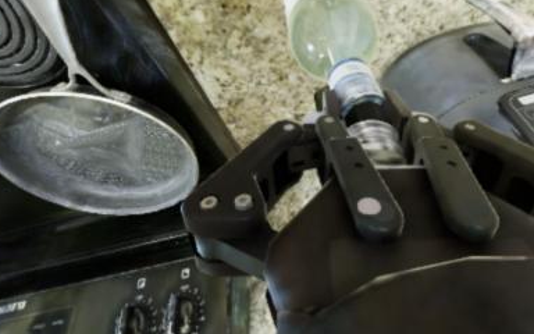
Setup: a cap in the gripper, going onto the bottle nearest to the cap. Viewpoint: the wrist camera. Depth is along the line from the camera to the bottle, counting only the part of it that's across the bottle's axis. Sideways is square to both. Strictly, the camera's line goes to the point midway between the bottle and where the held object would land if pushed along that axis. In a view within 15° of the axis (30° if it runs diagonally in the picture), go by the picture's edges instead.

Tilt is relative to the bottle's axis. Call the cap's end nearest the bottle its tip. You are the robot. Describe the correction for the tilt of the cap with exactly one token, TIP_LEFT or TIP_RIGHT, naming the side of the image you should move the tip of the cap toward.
TIP_LEFT

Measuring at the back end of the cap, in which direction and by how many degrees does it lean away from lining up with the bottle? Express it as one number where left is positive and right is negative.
+6.0°

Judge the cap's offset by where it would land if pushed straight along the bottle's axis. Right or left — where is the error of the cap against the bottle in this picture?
Left

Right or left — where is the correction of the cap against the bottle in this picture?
Right

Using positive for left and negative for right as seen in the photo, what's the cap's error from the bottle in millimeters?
+2.9 mm

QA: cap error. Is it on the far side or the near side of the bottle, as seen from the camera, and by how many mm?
Near side, 4.7 mm

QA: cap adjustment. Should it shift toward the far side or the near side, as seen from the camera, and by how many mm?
Far side, 4.7 mm
